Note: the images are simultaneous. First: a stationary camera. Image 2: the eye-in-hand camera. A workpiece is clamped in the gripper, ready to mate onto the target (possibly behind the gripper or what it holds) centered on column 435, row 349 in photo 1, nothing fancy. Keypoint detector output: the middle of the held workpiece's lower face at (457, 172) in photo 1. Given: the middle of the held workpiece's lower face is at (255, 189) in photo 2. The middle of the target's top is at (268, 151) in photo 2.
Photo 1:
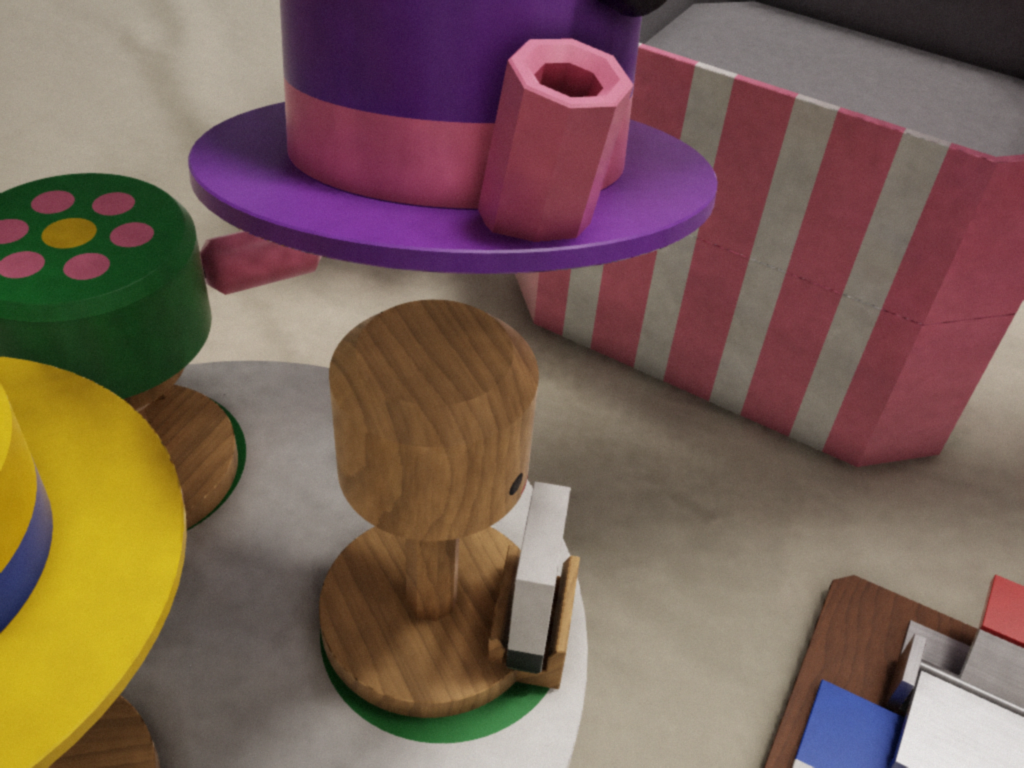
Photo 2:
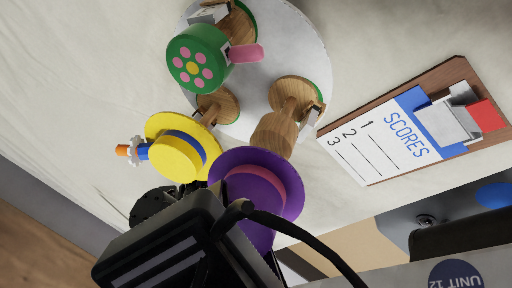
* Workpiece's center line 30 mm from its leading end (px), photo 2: (243, 216)
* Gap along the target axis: 39.0 mm

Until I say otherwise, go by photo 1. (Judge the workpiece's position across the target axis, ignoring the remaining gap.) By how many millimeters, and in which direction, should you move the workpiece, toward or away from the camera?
3.7 mm away from the camera

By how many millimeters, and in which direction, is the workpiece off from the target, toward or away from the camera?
3.7 mm toward the camera
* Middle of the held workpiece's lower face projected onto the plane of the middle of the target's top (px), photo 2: (270, 155)
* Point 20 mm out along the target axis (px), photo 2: (260, 167)

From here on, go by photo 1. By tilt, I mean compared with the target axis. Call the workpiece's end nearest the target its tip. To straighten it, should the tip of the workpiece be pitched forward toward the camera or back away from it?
The tip should be pitched back away from the camera.
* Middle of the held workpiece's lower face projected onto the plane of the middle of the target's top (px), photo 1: (451, 363)
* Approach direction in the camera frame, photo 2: [0.34, -0.64, 0.69]

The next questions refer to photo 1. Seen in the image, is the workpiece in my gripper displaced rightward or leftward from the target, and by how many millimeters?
Rightward, 3.0 mm
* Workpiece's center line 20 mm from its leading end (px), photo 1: (461, 32)

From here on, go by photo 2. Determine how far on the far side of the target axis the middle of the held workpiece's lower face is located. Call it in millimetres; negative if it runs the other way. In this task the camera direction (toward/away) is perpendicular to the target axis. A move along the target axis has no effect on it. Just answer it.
3.5

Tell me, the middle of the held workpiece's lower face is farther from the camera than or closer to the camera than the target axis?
Farther
